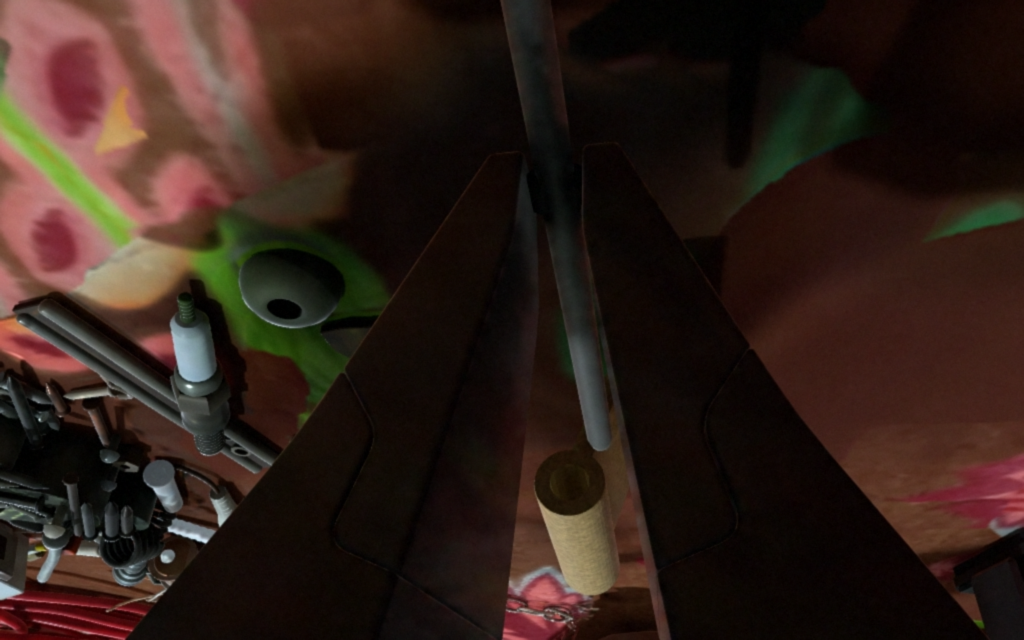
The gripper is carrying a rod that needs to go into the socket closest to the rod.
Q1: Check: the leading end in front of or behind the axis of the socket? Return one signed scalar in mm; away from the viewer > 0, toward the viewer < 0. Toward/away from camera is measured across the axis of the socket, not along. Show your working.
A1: Leading end at (601, 446), socket at (569, 481)
Gap along the axis ≈ 21.0 mm
Pushed straight in, it lands at (608, 492)
Its miss has a component of 17.6 px toward the viewer
Scale that way ≈ 4.51 px/mm
Offset = 17.6 / 4.51 = 3.9 mm
Answer: -3.9
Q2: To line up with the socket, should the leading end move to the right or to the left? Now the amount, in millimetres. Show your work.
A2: Leading end at (601, 446), socket at (569, 481)
Gap along the axis ≈ 21.0 mm
Pushed straight in, it lands at (608, 492)
Its miss has a component of 36.5 px to the right
Scale that way ≈ 4.82 px/mm
Offset = 36.5 / 4.82 = 7.6 mm
Answer: 7.6 mm left
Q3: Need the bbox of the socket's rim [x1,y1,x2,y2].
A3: [549, 464, 589, 500]
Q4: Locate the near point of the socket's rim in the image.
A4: (573, 500)
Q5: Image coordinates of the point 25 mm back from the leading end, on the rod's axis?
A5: (589, 376)
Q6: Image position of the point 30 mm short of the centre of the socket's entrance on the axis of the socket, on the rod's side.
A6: (551, 412)
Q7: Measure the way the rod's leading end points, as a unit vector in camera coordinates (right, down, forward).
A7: [0.17, 0.57, 0.80]
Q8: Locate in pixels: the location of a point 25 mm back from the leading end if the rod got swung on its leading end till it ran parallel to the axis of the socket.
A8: (590, 375)
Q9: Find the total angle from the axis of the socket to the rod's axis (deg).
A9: 0
